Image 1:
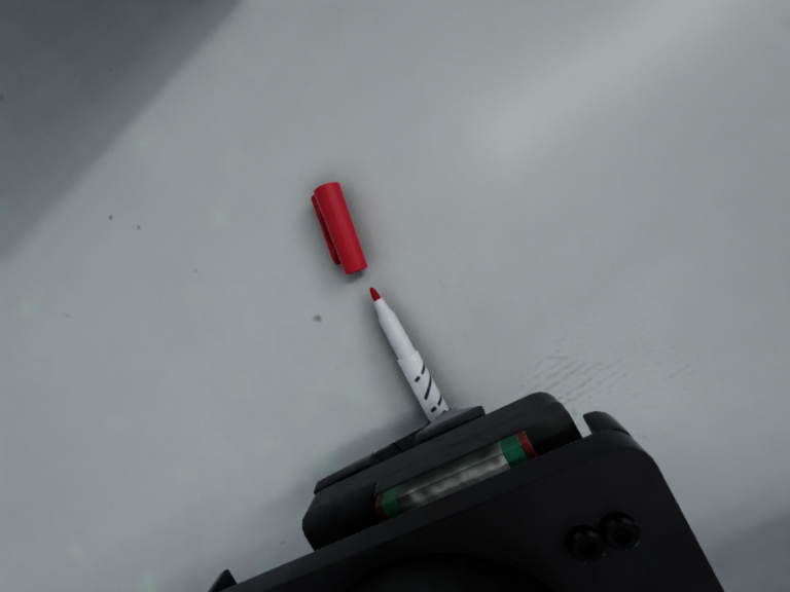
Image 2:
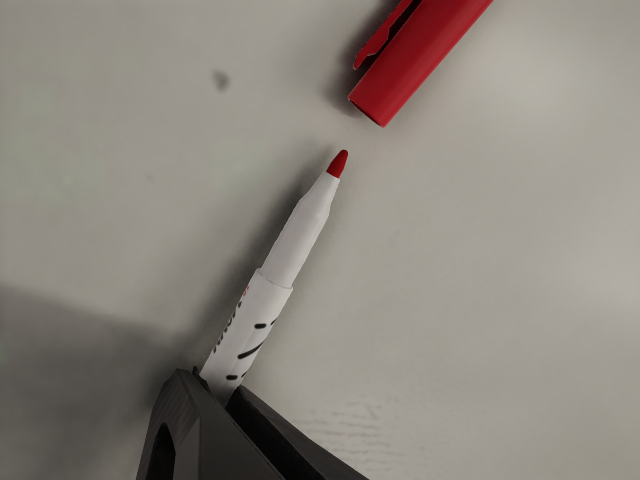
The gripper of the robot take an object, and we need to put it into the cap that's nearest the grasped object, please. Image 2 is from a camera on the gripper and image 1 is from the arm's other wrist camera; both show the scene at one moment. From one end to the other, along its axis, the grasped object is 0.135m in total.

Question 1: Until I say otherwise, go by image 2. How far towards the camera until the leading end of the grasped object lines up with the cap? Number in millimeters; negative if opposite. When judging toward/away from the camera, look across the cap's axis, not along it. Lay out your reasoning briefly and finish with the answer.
Image 2: leading end at (346, 149), cap at (365, 113)
Image 1: leading end at (370, 287), cap at (356, 271)
Let g be the gap along the axis, d the offset away from image 2's camera, and s the offset to the right in image 2
s ≈ 1.9 mm
In image 2 it looks 9.2 mm out along the axis: 1.0 g + 0.07 d = 9.2
In image 1 it looks 3.5 mm across the axis (right is positive): 0.66 d + 0.75 s = 3.5
Solving: g = 9.0 mm, d = 3.1 mm
=> 3.1
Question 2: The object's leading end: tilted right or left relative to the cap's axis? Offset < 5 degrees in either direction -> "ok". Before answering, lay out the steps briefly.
Leading end at (346, 149)
50 mm back along its center line: (247, 329)
If it were straight, that would be at (215, 308)
The difference has a component of 37.8 px right
At about 4.06 px/mm, that's 37.8 / 4.06 = 9.3 mm
Its tail end leans asin(9.3 / 50) = 11° that way, so its leading end points left
=> left
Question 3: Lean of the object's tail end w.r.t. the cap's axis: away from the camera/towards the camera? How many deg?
0 degrees
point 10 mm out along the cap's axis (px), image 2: (336, 147)
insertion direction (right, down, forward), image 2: [0.64, -0.76, -0.15]
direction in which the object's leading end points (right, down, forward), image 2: [0.48, -0.86, -0.16]
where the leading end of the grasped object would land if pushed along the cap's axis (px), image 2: (371, 119)
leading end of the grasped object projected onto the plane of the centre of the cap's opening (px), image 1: (364, 268)
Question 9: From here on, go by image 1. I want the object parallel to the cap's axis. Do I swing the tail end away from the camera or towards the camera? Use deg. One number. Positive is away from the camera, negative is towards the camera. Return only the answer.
7
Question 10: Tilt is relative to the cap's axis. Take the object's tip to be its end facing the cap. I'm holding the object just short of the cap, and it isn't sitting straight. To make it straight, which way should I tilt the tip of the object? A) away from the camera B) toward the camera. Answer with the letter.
B
